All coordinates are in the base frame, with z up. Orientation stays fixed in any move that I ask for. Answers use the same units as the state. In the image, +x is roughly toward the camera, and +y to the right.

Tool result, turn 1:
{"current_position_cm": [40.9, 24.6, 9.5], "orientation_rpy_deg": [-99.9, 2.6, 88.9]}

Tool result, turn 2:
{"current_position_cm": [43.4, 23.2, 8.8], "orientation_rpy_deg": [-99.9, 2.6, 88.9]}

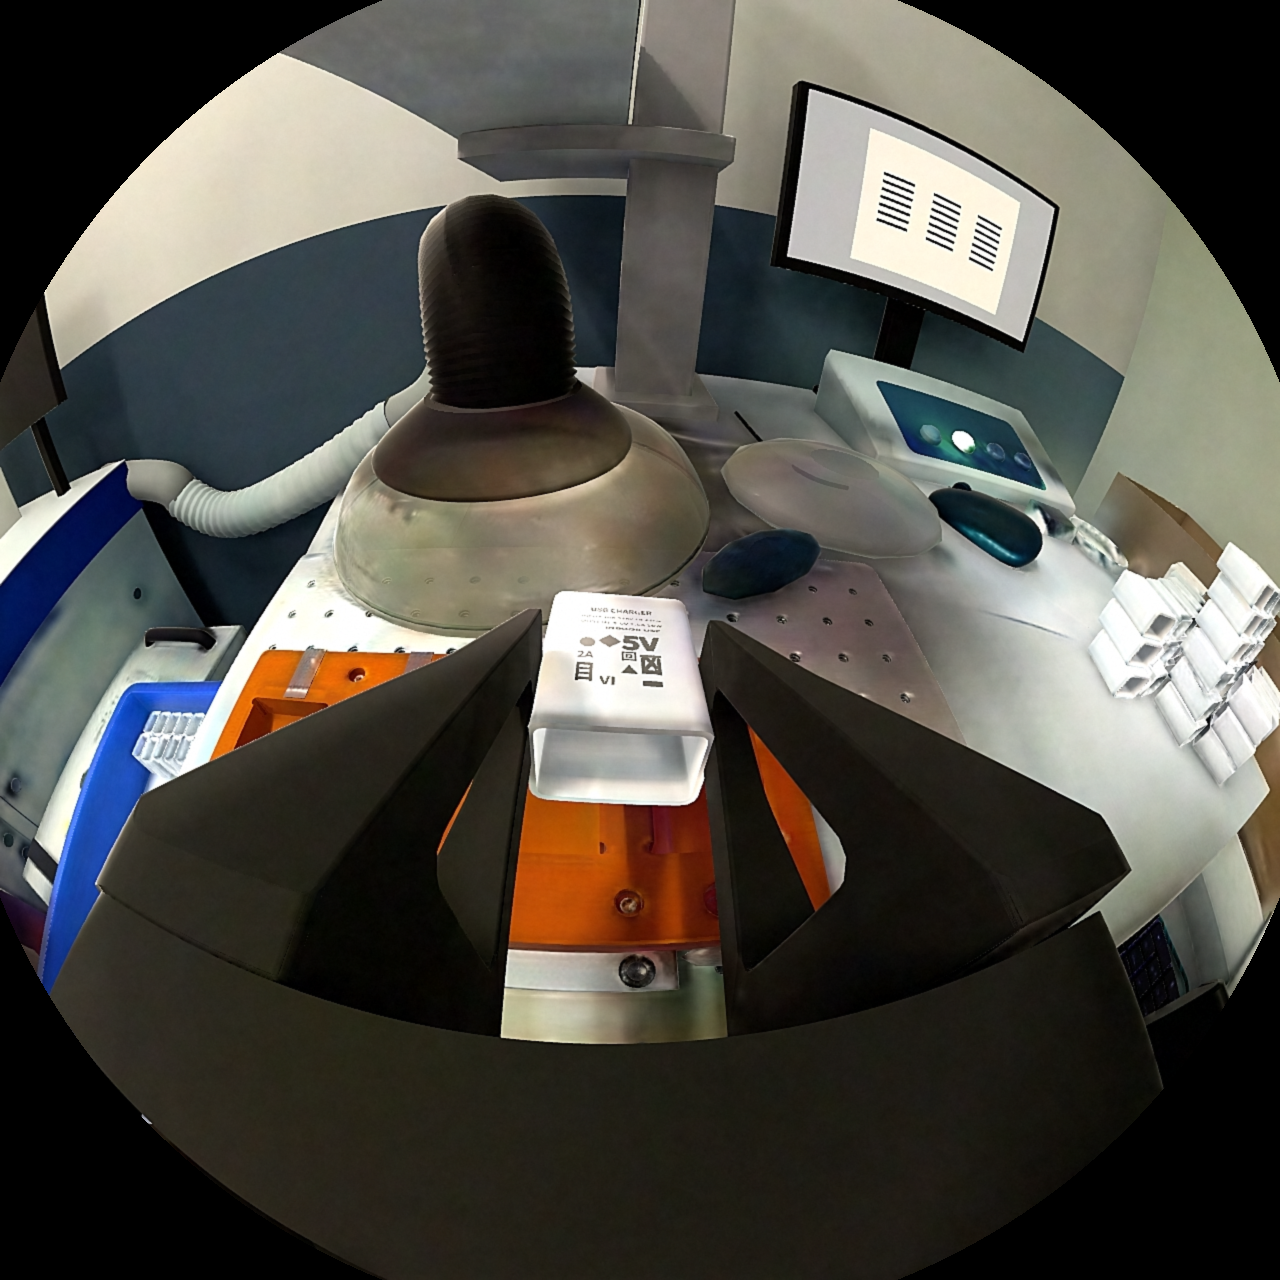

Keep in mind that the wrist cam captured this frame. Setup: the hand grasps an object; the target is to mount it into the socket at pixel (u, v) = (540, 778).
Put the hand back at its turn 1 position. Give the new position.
[40.9, 24.6, 9.5]

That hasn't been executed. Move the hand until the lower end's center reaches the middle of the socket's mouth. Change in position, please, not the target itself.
[-0.2, -2.1, -3.2]

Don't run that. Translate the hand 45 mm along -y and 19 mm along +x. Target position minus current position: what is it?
[1.9, -4.5, 0.0]
